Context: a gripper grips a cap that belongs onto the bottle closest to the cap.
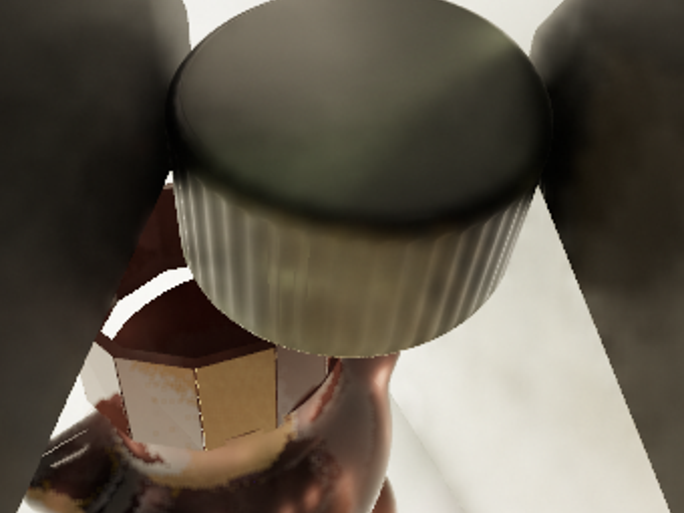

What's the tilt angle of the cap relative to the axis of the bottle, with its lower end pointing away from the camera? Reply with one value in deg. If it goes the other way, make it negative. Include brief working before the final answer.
If it were straight, the cap would be seen about 50° from end-on
It's seen about 39° from end-on
Its back end leans 50 - 39 = 11° towards the camera, so its lower end points away from the camera
Answer: 11
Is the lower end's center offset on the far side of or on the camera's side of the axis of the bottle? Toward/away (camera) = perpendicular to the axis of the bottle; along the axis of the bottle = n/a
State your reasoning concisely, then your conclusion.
Lower end at (353, 209), bottle at (204, 258)
Gap along the axis ≈ 10.7 mm
Pushed straight on, it lands at (349, 275)
Its miss has a component of 24.0 px towards the camera
Scale that way ≈ 5.68 px/mm
Offset = 24.0 / 5.68 = 4.2 mm
Answer: camera's side
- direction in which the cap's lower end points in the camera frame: [-0.11, 0.67, 0.73]
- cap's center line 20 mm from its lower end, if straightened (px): (362, 57)
